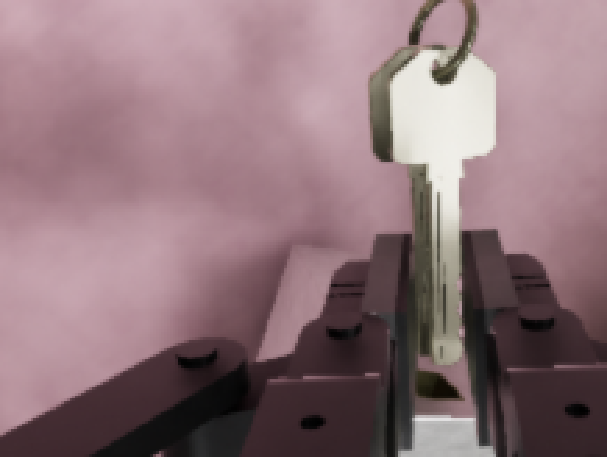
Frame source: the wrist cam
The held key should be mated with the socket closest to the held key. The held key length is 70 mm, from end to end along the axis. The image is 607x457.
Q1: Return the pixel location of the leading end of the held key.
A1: x=439, y=360
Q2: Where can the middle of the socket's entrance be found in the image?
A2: x=428, y=383
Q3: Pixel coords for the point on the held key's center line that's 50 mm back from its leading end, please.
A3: x=432, y=102
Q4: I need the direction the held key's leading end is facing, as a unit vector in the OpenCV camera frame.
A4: [0.02, 0.97, 0.23]
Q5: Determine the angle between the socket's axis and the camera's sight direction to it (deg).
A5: 61°
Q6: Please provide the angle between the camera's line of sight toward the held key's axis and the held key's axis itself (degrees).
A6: 62°
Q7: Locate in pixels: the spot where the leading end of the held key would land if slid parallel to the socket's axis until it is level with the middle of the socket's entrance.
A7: x=432, y=379
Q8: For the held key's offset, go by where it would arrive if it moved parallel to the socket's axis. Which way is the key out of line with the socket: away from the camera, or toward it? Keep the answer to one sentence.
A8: It is out of line away from the camera.
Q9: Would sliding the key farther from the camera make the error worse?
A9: Yes
